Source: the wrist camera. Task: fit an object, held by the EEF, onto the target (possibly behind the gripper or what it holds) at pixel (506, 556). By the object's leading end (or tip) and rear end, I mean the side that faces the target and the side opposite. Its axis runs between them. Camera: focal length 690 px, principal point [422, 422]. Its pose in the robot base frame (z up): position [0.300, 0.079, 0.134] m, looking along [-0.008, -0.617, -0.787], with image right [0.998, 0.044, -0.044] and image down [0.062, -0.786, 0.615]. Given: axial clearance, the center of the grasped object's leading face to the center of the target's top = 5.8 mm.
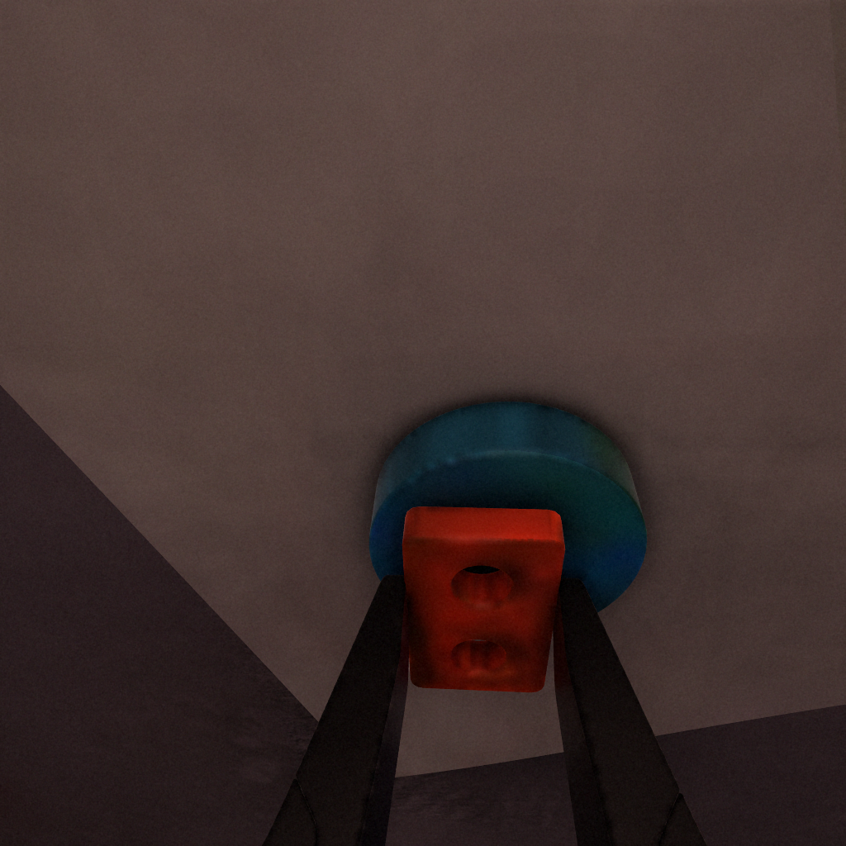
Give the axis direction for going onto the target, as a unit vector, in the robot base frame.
[0.00, 0.00, -1.00]
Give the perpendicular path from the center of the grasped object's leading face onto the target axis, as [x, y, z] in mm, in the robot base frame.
[4.8, 3.3, 0.0]
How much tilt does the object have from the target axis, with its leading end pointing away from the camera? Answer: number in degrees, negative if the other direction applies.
0
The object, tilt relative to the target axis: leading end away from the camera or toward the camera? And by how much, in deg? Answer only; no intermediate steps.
0 deg
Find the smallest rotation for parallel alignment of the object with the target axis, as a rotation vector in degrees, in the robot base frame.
[0, 1, 0]
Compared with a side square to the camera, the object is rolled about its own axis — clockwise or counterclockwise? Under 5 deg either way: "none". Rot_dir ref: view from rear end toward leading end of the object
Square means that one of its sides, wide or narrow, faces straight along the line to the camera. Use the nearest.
none
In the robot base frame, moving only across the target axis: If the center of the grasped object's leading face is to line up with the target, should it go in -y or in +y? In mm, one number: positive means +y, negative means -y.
3
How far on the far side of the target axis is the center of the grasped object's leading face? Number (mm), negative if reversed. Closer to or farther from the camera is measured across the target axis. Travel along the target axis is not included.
3
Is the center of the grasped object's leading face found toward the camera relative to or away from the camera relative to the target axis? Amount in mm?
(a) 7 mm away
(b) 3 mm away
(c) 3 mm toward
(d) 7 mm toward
b
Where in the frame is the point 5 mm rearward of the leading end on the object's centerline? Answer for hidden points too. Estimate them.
[479, 613]
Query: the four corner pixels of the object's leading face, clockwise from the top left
[404, 504], [562, 508], [540, 661], [413, 656]
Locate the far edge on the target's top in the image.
[508, 639]
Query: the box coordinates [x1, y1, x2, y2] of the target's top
[368, 451, 649, 637]
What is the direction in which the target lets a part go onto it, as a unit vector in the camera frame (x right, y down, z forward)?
[0.04, -0.62, 0.79]
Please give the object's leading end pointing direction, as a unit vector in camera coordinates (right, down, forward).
[0.06, -0.62, 0.79]
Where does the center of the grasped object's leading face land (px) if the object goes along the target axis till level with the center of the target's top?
[479, 566]
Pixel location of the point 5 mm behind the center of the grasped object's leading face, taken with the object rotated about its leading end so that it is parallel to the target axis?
[480, 613]
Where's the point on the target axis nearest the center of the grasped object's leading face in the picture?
[507, 580]
